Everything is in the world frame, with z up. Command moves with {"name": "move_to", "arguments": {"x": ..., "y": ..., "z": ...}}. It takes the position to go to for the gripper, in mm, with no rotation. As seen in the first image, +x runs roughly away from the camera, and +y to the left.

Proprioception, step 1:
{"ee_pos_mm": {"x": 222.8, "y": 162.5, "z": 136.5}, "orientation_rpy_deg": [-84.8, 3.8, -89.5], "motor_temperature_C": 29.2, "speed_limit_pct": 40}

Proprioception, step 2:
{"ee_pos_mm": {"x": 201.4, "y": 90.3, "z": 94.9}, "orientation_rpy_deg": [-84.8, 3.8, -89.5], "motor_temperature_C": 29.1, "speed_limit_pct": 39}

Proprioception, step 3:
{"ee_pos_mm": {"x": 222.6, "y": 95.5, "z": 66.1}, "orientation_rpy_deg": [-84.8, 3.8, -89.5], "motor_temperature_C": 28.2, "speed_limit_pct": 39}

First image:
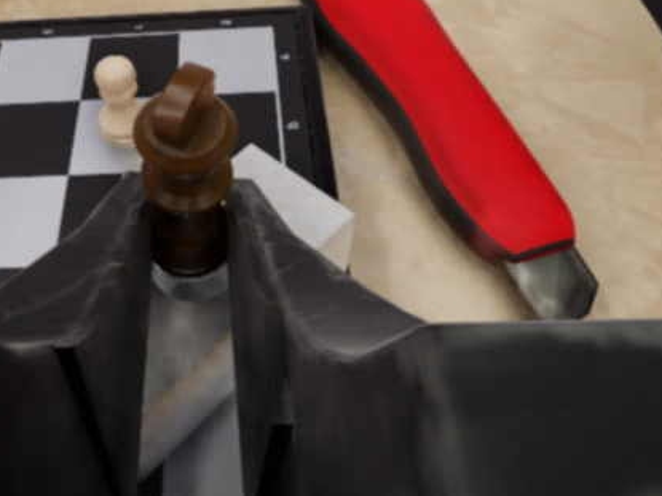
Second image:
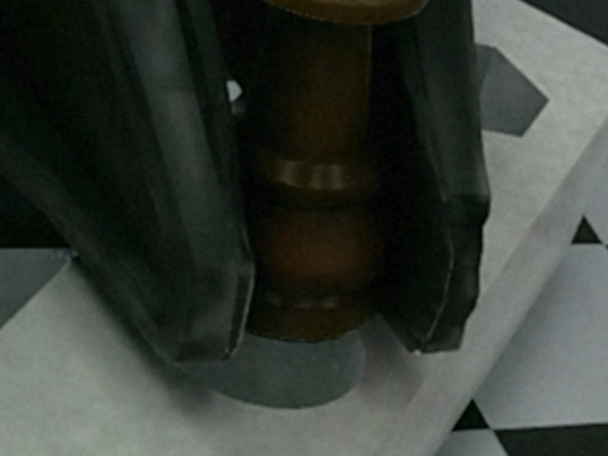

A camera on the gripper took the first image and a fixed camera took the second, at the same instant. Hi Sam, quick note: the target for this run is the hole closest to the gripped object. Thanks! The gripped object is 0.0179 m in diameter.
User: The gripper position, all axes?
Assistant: {"x": 222.6, "y": 95.5, "z": 66.1}

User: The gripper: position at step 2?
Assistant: {"x": 201.4, "y": 90.3, "z": 94.9}
